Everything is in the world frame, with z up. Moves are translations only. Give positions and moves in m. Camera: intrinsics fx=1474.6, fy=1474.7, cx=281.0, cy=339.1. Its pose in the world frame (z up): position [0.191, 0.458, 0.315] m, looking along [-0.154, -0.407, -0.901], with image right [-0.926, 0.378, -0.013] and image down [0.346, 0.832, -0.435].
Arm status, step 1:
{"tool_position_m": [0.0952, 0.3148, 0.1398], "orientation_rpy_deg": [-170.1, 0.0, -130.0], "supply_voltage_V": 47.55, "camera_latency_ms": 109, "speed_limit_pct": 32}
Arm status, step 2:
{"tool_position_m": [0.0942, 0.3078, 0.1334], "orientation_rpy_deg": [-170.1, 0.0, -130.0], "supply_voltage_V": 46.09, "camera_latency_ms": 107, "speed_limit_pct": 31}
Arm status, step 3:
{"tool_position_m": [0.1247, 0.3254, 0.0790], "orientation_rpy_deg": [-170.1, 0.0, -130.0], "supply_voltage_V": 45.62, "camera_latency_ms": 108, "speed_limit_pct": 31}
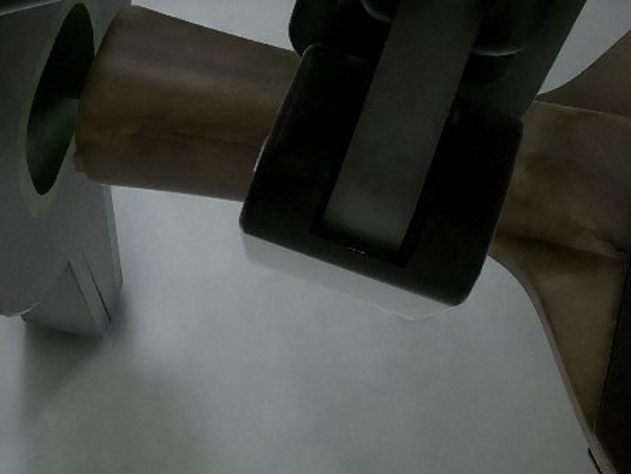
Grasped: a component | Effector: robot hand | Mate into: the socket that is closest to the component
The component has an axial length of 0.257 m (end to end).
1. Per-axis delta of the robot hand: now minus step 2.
[0.0305, 0.0176, -0.0544]
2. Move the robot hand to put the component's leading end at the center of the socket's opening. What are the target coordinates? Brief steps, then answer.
Now at [0.1247, 0.3254, 0.0790]
Move by [0.0080, 0.0001, 0.0020]
x: 0.1247 + 0.0080 = 0.1327
y: 0.3254 + 0.0001 = 0.3255
z: 0.0790 + 0.0020 = 0.0810
=> [0.1327, 0.3255, 0.0810]
